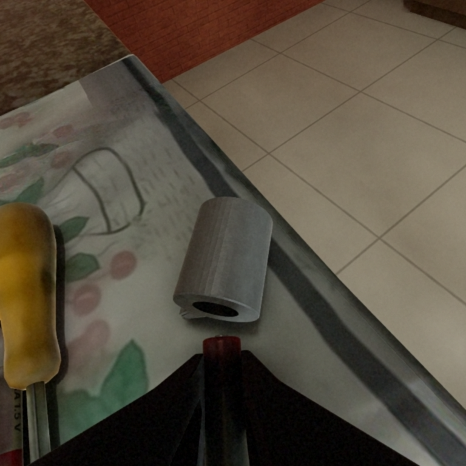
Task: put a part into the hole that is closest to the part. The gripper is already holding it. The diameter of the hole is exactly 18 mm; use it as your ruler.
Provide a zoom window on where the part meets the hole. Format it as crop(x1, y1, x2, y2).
crop(120, 246, 340, 466)
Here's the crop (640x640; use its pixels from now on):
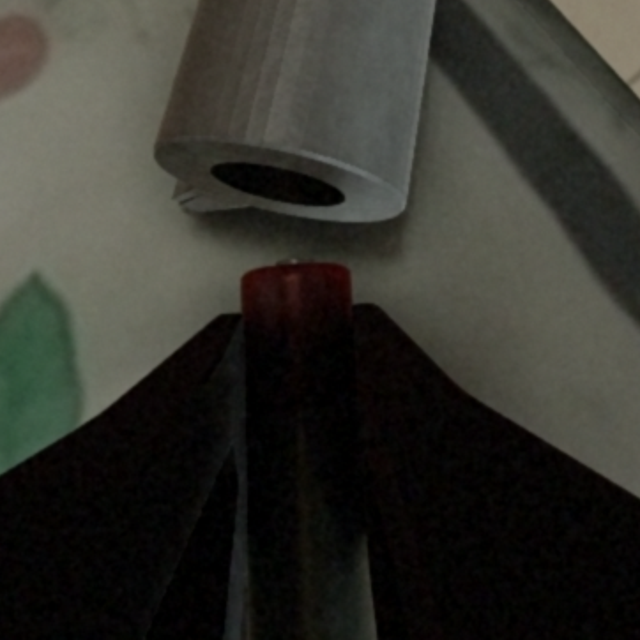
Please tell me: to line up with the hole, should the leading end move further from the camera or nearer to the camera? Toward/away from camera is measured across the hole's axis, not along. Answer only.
nearer
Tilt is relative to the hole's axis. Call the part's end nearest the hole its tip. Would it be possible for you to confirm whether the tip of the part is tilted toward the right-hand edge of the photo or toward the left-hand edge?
It is tilted toward the left-hand edge.
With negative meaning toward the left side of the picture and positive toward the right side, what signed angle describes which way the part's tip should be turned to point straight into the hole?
+15.2°
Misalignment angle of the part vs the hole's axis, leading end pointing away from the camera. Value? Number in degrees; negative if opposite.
-0.9
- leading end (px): (295, 260)
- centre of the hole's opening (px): (277, 185)
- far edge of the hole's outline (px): (275, 200)
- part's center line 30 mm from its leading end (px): (309, 545)
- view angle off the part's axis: 82.7 deg
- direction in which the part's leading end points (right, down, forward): [-0.07, -0.89, 0.46]
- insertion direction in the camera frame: [0.19, -0.86, 0.48]
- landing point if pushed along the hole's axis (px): (308, 195)
